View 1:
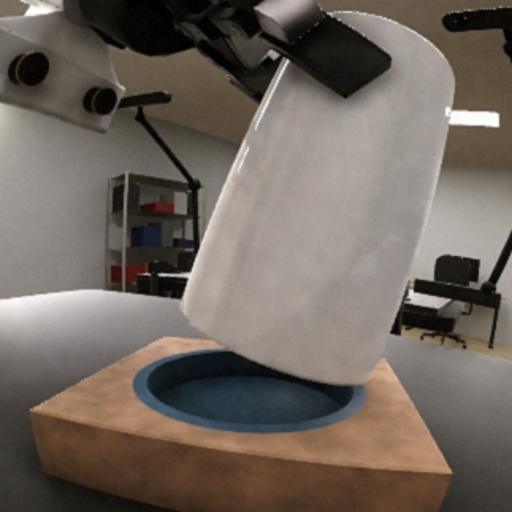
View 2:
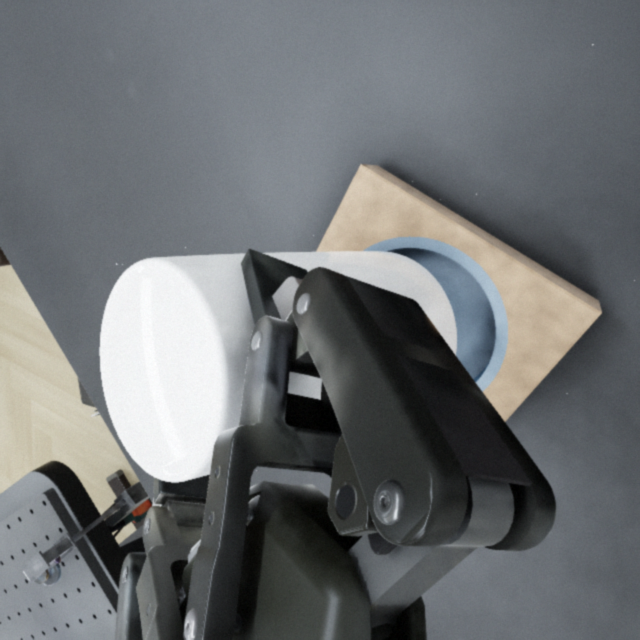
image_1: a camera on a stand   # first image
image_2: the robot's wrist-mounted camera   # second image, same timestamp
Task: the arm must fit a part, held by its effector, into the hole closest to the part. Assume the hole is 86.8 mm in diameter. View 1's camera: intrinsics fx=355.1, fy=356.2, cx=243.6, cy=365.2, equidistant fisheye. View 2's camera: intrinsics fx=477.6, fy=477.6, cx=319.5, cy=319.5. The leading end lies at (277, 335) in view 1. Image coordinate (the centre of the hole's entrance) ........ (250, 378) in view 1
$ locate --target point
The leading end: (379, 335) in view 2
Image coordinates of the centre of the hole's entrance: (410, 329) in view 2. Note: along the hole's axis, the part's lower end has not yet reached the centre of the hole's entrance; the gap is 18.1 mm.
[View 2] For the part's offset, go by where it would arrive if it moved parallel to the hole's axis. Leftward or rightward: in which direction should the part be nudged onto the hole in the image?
Rightward
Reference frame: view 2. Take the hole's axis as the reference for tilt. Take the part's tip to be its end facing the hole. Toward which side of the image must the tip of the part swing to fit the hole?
Left
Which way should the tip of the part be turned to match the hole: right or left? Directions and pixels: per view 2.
Left
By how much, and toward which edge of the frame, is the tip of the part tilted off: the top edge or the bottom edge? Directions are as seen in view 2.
9° toward the bottom edge
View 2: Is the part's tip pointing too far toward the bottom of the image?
Yes
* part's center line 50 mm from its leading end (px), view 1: (320, 221)
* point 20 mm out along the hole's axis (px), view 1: (253, 331)
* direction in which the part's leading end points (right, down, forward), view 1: [-0.32, 0.88, 0.35]
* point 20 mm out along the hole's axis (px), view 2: (398, 340)
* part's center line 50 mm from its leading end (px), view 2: (315, 345)
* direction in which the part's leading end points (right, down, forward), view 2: [0.64, -0.06, 0.77]
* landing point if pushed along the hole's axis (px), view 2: (390, 326)
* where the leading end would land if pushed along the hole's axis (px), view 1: (274, 376)
